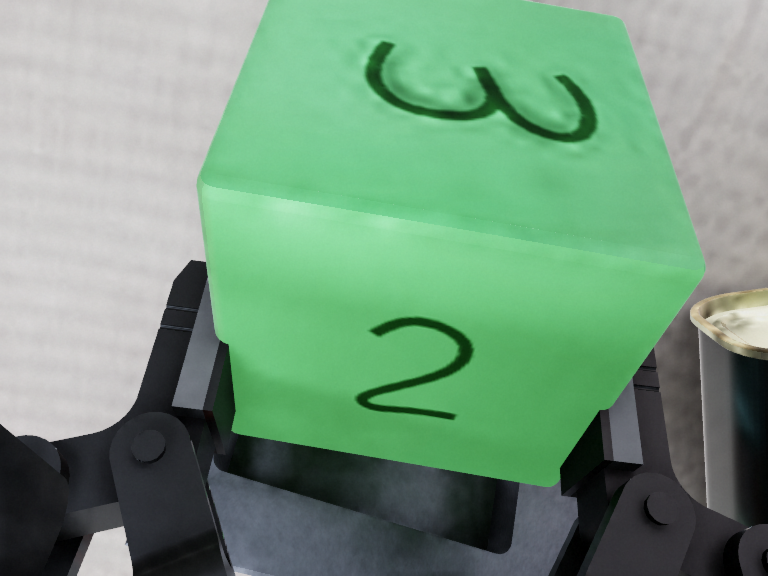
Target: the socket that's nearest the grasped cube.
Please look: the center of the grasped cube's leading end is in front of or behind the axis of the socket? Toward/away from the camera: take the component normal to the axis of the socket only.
Behind
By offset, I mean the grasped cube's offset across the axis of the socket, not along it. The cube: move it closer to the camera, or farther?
Closer
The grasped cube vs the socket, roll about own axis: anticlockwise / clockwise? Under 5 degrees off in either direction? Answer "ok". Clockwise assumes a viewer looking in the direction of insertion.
Anticlockwise
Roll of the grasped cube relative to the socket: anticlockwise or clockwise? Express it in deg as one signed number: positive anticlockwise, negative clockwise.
6
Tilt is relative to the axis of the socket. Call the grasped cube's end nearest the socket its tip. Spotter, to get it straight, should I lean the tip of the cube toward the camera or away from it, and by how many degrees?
Away from the camera, 18°
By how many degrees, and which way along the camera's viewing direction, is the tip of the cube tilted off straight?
18° toward the camera
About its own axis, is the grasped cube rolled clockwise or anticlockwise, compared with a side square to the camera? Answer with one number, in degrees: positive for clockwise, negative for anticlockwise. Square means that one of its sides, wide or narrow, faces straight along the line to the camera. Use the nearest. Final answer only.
-6
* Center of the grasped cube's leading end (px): (400, 328)
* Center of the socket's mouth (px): (391, 363)
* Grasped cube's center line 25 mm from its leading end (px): (415, 259)
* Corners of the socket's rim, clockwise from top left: (293, 204), (548, 264), (510, 554), (204, 481)
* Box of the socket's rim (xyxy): [204, 204, 548, 554]
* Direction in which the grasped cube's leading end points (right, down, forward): [-0.11, 0.65, 0.75]
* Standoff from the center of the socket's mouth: 13 mm
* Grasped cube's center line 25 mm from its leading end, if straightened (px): (412, 289)
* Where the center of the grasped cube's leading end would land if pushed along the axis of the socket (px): (395, 345)
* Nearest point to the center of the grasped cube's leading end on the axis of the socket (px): (396, 347)
